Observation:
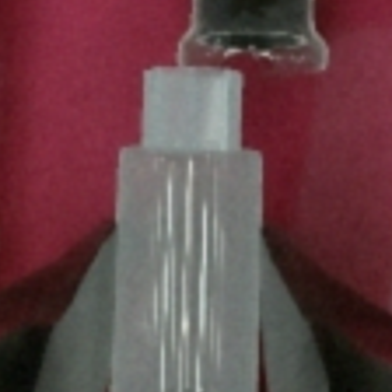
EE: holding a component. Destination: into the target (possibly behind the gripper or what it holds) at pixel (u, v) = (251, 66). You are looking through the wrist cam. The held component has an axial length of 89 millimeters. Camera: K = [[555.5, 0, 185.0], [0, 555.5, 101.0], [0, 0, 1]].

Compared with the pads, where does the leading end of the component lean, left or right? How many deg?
0°

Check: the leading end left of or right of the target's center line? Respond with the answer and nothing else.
left

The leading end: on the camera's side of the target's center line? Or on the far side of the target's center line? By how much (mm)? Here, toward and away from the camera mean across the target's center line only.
Hard to tell from this view: probably between 18 mm to the camera's side and 10 mm to the far side. I'd look again from closer, or from another side.

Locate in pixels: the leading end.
(193, 72)

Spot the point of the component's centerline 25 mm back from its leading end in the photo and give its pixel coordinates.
(190, 171)

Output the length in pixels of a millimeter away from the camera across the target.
0.5

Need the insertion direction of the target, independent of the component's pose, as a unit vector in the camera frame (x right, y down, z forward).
[0.03, -1.00, 0.06]

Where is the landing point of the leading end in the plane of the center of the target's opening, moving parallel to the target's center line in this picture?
(193, 63)
